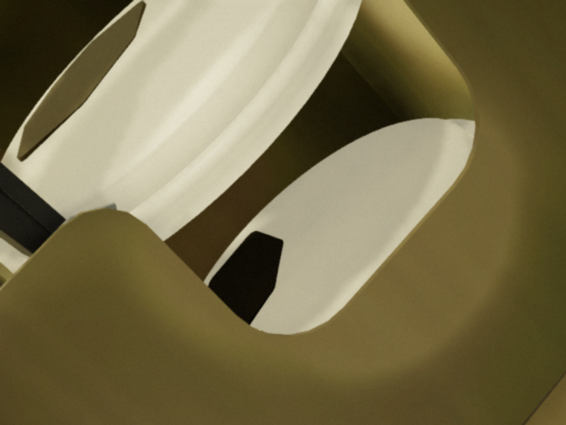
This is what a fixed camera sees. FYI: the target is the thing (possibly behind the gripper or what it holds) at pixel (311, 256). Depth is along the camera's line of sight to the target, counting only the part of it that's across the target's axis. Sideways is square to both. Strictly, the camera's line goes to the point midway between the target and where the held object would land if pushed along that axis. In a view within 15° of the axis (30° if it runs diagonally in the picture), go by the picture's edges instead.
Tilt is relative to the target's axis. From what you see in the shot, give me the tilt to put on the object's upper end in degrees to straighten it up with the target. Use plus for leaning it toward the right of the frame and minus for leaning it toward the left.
2°

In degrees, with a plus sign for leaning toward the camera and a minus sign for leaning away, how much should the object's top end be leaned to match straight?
-5°

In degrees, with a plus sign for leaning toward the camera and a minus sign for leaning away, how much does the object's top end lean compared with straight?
+5°

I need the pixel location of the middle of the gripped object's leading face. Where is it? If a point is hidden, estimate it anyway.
[178, 110]

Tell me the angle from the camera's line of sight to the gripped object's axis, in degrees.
71°

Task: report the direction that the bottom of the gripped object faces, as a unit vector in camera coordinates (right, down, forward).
[0.62, 0.63, 0.47]

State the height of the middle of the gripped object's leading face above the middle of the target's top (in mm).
42 mm

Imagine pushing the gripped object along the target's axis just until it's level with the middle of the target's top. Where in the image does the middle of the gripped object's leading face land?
[312, 255]

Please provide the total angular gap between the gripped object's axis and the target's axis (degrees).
5°
